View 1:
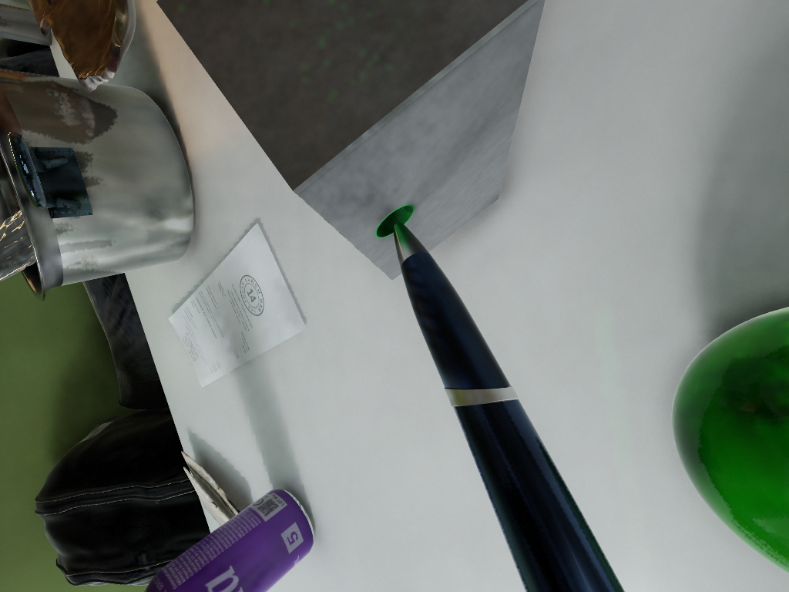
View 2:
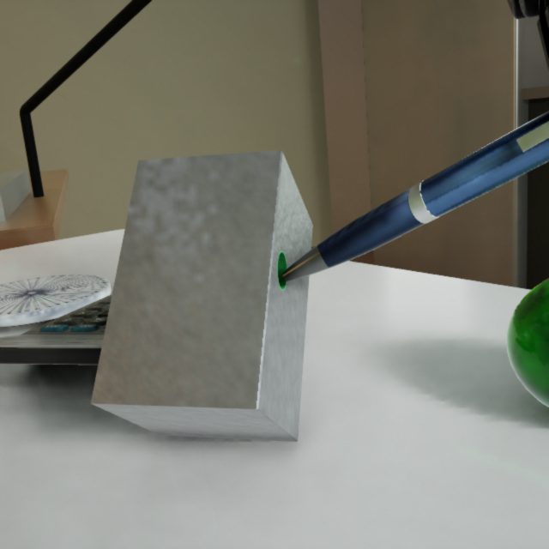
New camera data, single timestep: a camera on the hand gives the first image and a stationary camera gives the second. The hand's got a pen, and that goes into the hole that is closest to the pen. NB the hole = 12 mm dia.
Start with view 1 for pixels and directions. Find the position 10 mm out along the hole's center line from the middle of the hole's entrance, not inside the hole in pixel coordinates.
(417, 250)

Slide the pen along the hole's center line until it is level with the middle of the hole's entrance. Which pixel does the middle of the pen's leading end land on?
(396, 224)

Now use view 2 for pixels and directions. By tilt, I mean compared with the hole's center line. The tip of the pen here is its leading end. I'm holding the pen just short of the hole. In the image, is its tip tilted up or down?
Down

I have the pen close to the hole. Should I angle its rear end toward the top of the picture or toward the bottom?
Bottom

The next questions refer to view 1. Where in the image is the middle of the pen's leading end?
(398, 227)

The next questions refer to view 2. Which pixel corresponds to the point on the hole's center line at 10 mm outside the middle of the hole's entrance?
(312, 270)

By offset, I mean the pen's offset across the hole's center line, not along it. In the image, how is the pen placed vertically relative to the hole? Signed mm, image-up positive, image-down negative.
-2.1 mm

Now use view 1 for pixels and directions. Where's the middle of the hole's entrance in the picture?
(394, 221)

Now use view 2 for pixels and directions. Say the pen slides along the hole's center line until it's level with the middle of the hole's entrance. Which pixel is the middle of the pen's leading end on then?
(281, 277)

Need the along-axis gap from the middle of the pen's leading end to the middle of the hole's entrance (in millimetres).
0.9 mm

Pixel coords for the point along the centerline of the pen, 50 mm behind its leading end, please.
(425, 201)

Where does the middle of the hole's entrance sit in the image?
(282, 270)

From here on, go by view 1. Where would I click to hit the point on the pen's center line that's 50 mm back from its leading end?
(479, 394)

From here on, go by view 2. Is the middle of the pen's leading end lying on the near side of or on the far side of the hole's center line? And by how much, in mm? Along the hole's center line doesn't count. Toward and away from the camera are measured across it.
Near side, 0.9 mm

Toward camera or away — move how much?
0.9 mm away from the camera.

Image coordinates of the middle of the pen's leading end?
(284, 277)
